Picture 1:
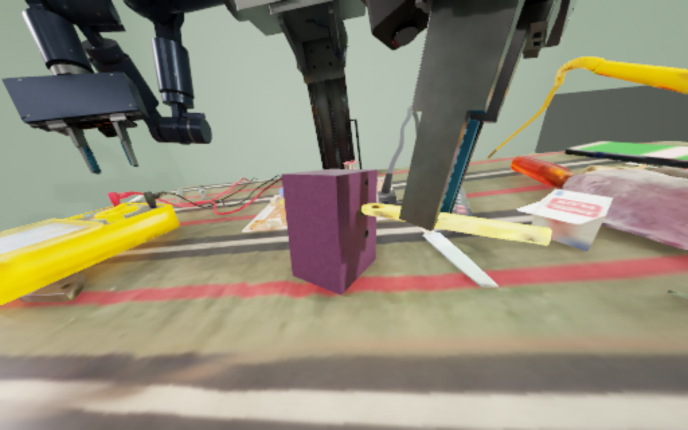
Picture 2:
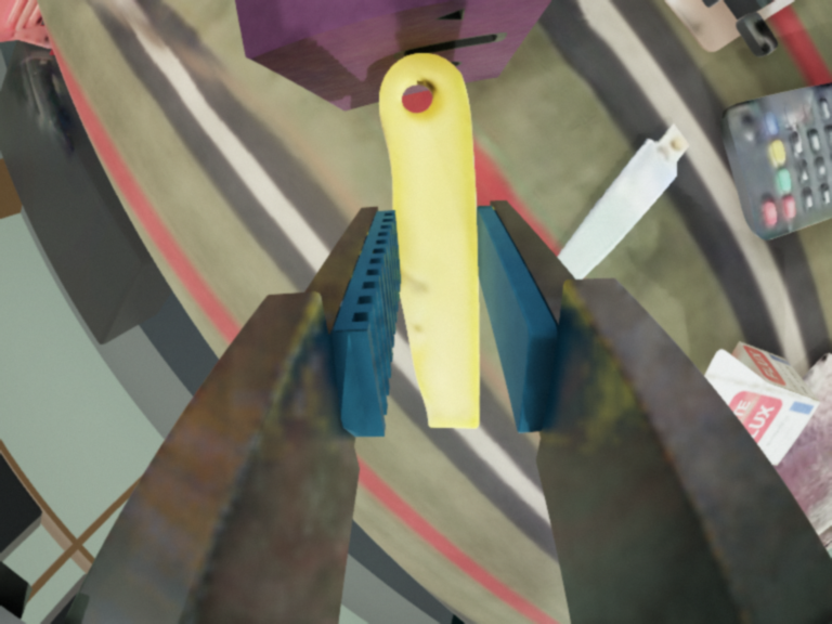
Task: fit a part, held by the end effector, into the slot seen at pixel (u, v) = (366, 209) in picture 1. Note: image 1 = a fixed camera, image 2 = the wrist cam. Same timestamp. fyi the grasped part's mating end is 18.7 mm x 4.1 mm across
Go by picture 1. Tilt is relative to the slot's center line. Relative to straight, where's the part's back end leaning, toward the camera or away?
It's leaning toward the camera.

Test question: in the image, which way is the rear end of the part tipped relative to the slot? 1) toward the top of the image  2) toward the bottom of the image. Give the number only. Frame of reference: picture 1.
2

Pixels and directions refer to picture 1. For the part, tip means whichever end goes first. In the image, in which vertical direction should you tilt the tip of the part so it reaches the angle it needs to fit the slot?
Down

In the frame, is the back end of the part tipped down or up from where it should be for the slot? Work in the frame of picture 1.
down

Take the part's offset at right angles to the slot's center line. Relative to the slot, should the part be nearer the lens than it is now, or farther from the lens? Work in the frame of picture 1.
Farther

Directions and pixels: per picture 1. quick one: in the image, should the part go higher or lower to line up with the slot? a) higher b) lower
b

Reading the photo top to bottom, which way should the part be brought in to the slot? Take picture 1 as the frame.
Toward the bottom
